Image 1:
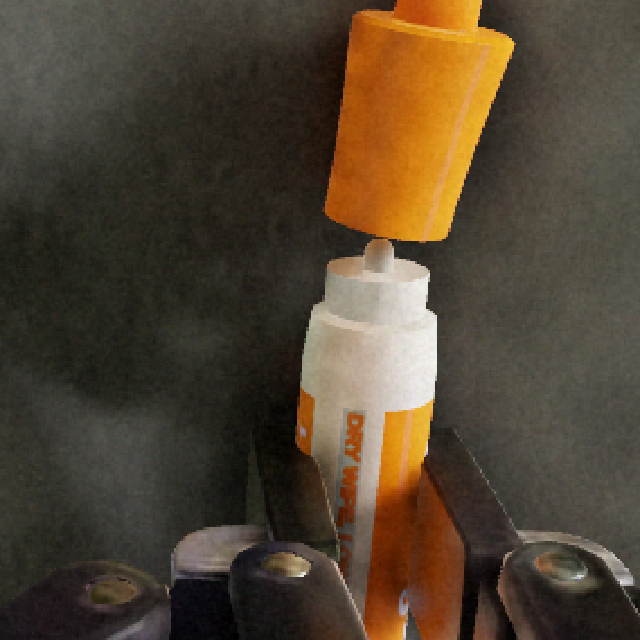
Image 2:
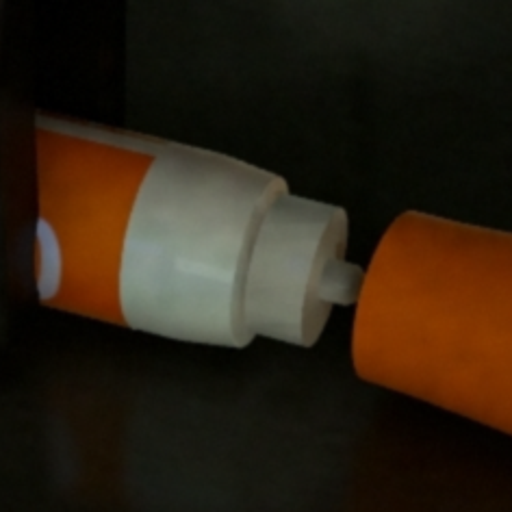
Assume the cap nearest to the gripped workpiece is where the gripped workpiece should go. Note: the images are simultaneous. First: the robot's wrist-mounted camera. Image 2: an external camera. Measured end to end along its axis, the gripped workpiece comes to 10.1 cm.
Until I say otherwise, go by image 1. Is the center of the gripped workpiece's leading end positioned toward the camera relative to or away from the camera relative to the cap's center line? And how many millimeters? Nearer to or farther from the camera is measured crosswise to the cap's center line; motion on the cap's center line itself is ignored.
0.0 mm
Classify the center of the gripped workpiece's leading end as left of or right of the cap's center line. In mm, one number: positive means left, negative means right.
0.0
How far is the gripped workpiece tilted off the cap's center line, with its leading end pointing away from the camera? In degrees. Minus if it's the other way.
1
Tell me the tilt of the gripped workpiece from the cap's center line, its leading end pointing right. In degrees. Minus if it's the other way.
-8
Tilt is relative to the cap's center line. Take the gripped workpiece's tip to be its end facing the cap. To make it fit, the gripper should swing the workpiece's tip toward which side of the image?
Right
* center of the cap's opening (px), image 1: (385, 221)
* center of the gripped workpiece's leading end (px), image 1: (380, 238)
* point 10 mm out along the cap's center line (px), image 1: (366, 296)
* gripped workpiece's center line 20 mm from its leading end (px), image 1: (366, 387)
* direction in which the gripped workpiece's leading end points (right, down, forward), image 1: [0.01, -0.93, -0.37]
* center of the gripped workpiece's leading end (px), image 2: (366, 288)
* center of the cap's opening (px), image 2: (389, 296)
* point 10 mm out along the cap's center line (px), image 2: (288, 266)
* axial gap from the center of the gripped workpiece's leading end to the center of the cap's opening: 2.2 mm
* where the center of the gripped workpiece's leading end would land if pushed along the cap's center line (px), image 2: (389, 295)
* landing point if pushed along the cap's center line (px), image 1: (385, 221)
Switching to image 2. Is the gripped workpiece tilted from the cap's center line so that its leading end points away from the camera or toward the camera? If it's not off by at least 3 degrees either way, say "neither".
away
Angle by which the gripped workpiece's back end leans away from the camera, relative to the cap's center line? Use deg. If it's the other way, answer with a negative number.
-8
